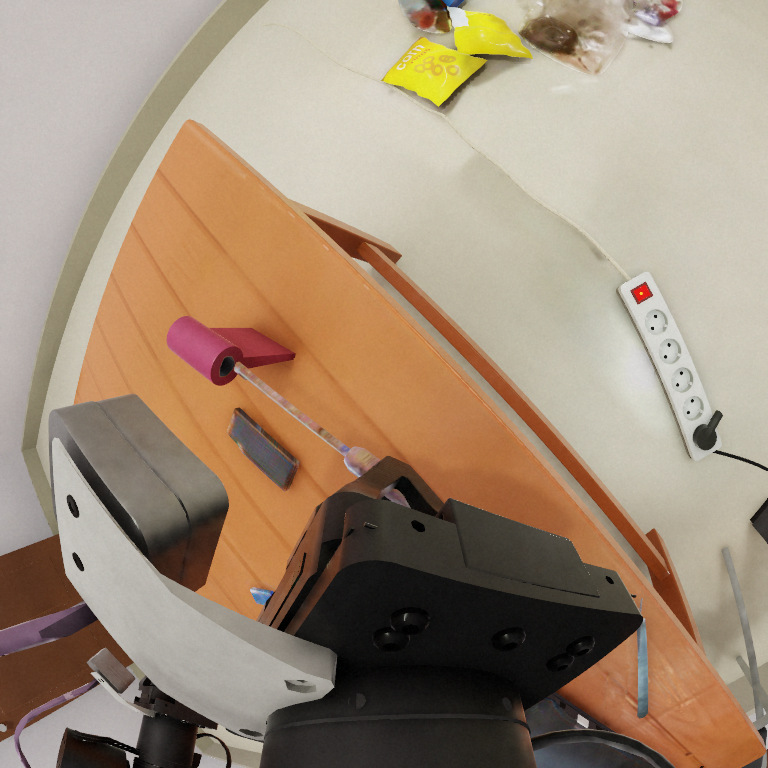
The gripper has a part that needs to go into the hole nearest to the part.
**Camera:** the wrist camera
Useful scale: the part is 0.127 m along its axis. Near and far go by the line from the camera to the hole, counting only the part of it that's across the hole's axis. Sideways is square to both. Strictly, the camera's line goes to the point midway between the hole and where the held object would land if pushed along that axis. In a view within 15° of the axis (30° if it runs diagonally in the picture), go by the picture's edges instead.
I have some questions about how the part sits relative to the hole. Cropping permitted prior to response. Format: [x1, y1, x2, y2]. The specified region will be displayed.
[200, 320, 300, 420]
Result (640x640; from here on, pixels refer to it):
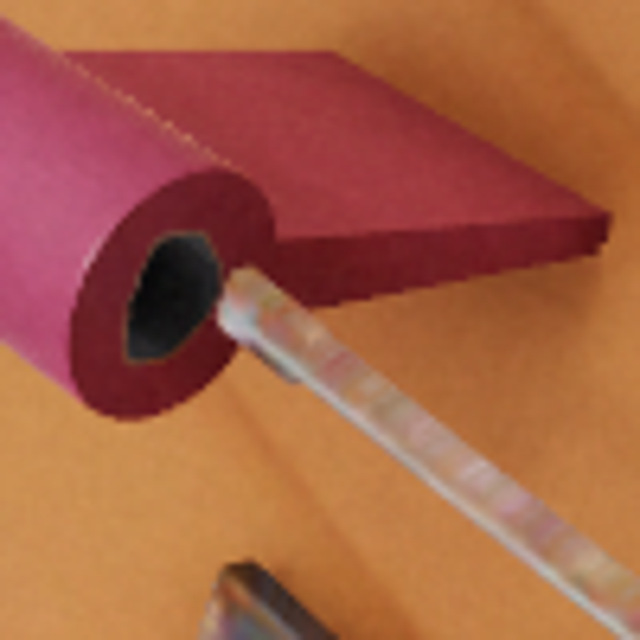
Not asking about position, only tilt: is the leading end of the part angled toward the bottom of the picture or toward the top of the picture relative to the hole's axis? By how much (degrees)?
4° up
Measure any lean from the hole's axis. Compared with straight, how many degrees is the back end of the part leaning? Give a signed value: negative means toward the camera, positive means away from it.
+3°
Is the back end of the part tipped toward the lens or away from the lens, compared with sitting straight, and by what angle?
Away from the lens, 3°
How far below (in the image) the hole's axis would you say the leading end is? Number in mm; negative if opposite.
-2.7
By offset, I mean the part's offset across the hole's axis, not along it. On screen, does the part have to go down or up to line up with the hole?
Down
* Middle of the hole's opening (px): (175, 297)
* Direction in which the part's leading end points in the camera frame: [-0.80, -0.53, 0.28]
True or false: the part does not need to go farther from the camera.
True
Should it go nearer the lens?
Yes
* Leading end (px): (230, 292)
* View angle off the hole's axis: 51°
